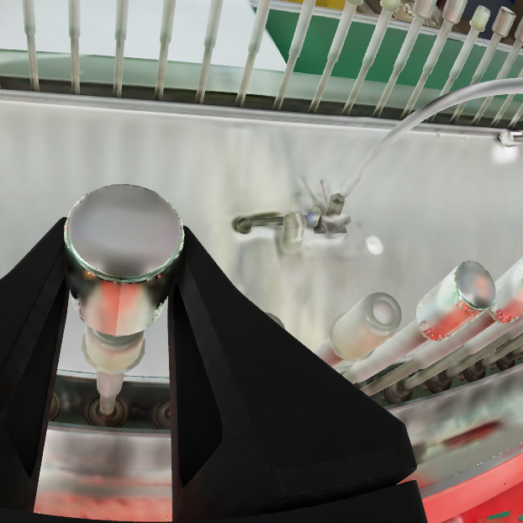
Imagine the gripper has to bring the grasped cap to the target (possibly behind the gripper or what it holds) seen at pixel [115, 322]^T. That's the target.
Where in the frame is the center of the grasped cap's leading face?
(118, 292)

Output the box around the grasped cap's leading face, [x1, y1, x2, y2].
[71, 252, 166, 335]

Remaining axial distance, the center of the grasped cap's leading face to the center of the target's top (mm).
31 mm

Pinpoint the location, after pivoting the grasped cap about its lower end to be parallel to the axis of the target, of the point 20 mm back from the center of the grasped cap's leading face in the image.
(122, 258)

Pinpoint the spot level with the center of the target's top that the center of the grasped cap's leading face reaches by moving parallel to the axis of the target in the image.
(114, 328)

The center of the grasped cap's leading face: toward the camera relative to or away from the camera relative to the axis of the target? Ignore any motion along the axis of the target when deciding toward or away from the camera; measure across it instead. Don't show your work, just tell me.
Toward

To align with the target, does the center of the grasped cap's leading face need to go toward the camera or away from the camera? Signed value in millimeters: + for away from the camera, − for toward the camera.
+2

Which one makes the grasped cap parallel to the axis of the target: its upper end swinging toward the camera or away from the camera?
Toward
